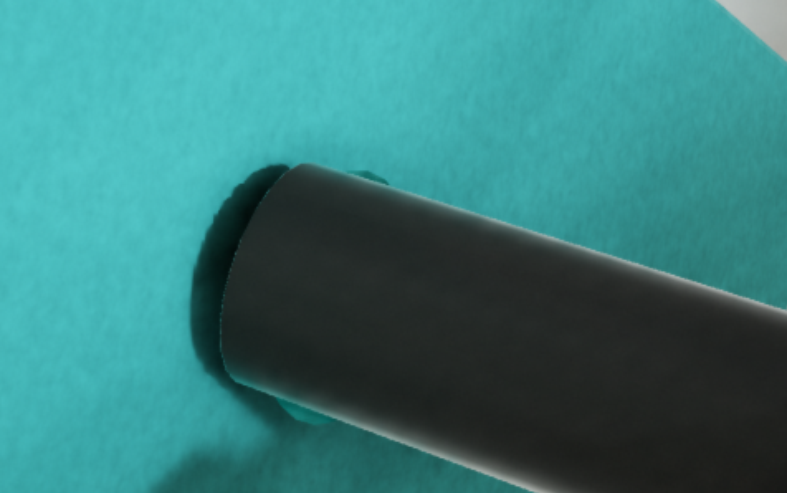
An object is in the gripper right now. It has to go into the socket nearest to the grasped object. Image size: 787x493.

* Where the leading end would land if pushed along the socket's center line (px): x=251, y=266
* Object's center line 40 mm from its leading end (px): x=756, y=436
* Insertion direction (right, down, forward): [-0.79, -0.13, 0.60]
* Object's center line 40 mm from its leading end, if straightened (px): x=730, y=381

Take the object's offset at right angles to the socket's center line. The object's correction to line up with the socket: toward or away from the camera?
Away

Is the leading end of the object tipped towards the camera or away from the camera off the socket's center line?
Towards
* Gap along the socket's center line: 2.7 mm
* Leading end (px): x=277, y=272
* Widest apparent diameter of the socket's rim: 260 px
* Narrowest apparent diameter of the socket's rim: 147 px
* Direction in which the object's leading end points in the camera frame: [-0.88, -0.26, 0.40]
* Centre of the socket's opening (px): x=341, y=297
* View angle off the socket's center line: 55°
